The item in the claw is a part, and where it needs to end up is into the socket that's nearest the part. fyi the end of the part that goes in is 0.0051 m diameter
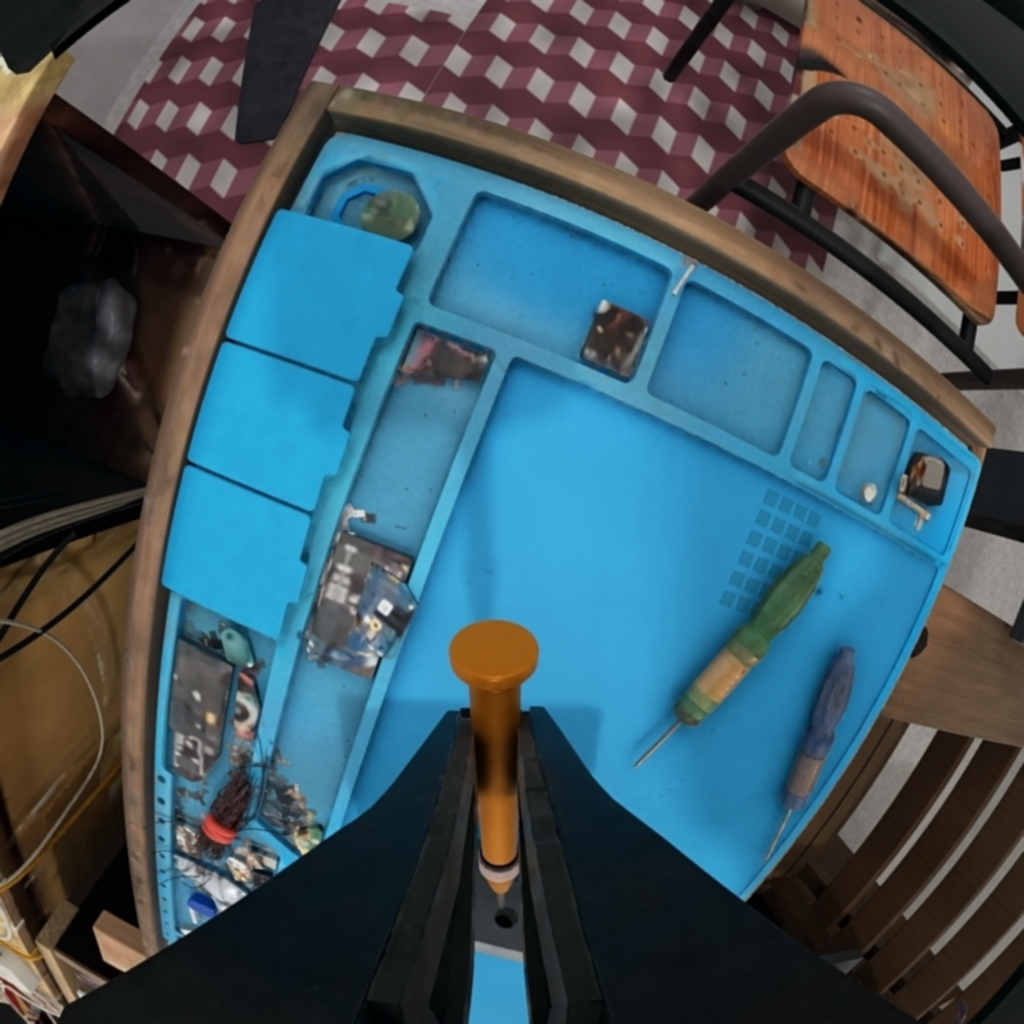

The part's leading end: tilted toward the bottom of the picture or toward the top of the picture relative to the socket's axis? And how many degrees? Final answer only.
Down, 10°

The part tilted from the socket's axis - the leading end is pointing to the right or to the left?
Right

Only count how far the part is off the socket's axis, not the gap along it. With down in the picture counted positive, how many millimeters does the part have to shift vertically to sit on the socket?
3 mm

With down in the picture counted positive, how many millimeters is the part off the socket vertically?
-3 mm

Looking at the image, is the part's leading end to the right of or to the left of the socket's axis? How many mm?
Left, 2 mm

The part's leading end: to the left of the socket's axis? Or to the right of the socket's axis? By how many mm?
Left, 2 mm

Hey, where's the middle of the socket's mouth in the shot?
[506, 917]

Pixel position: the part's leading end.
[501, 907]

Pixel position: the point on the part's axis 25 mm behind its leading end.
[500, 878]

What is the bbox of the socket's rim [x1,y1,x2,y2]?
[494, 906, 518, 928]

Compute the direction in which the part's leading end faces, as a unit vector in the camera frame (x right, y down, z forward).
[0.00, 0.89, 0.46]

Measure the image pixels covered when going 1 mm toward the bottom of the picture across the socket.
2.9

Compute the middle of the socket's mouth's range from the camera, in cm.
17.6 cm

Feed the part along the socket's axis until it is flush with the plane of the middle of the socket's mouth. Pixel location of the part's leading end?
[500, 909]

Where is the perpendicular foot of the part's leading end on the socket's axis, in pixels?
[507, 915]
